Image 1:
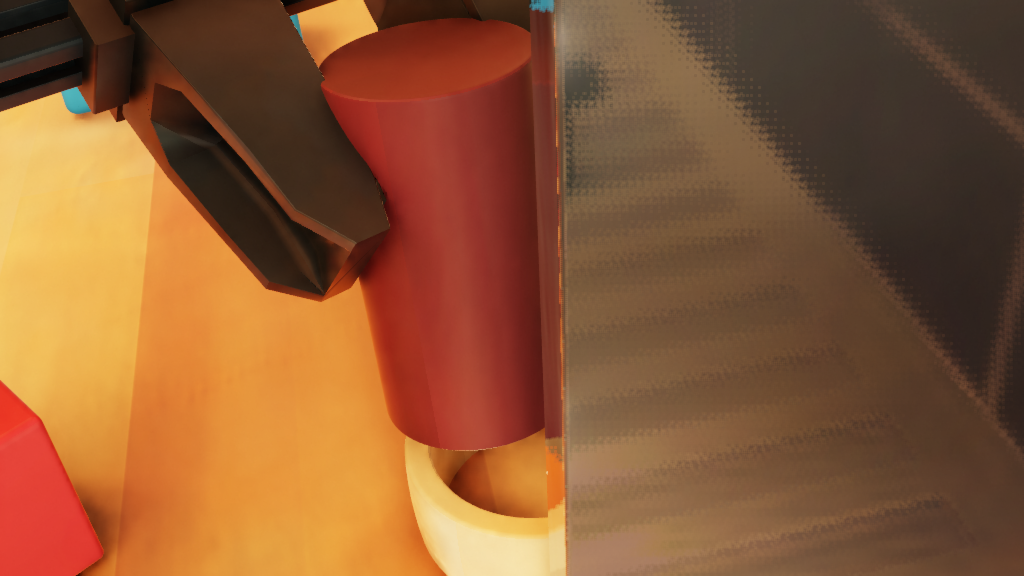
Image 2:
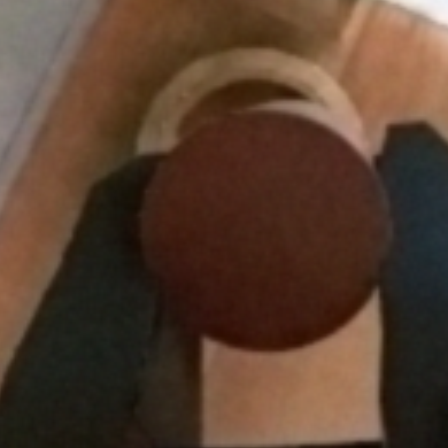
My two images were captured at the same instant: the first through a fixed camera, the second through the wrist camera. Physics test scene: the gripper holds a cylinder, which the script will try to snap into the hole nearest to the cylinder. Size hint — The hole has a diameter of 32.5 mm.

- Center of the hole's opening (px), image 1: [539, 430]
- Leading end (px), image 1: [480, 391]
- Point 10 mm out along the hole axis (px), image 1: [533, 381]
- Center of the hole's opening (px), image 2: [251, 162]
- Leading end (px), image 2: [290, 182]
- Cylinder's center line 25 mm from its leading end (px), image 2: [280, 202]
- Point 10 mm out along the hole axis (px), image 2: [248, 160]
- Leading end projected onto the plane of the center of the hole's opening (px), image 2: [290, 182]
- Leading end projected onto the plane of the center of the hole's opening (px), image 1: [488, 438]

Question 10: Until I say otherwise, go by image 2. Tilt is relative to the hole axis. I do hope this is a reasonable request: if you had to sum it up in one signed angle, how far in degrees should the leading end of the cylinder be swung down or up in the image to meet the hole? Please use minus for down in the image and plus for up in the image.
-6°

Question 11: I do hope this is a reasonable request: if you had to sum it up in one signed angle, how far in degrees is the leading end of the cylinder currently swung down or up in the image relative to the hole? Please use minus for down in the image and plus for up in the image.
+6°

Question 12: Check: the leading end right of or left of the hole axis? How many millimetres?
6.8 mm right

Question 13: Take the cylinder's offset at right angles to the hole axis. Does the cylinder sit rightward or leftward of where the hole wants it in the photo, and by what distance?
Rightward, 6.8 mm

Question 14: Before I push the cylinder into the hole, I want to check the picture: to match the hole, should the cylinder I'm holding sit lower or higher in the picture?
higher

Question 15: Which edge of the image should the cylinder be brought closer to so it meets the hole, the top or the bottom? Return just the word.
top
